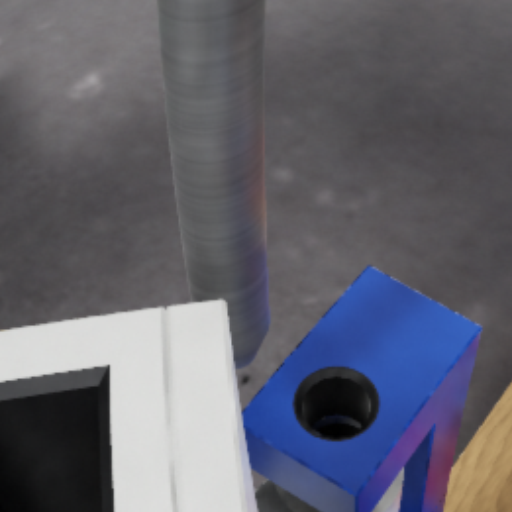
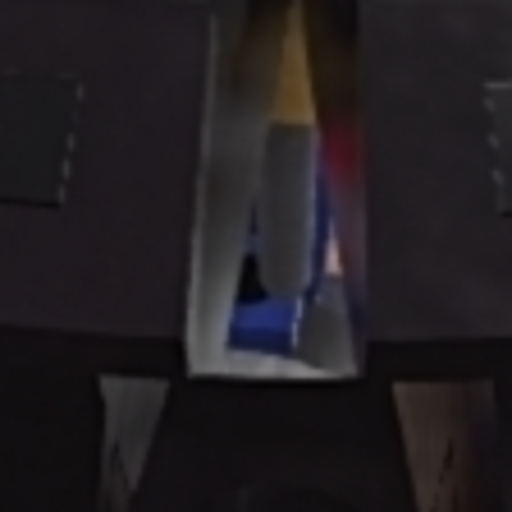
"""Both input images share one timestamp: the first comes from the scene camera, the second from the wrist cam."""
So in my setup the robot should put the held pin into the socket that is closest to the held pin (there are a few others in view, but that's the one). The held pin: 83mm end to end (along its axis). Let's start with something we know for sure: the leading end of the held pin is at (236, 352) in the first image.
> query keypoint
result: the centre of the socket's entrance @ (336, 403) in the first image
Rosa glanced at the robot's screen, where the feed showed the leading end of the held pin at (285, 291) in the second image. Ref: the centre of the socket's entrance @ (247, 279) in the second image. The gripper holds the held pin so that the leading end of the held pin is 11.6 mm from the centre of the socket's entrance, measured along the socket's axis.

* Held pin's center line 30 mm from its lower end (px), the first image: (215, 114)
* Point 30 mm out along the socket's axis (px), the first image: (341, 208)
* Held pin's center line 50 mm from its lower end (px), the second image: (288, 79)
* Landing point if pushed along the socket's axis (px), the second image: (285, 326)
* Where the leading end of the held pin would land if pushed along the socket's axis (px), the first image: (245, 415)
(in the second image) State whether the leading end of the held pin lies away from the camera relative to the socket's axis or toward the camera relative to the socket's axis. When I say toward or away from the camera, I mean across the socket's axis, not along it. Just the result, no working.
Toward
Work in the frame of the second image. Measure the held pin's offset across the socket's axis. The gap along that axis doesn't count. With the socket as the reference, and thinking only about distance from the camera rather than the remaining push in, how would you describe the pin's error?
Closer to the camera than the target
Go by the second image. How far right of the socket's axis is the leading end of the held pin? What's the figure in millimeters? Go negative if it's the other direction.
5.3
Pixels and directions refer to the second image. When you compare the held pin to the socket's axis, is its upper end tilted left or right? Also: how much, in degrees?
0°
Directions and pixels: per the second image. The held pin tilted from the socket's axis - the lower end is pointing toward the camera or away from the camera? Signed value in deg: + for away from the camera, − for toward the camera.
-1
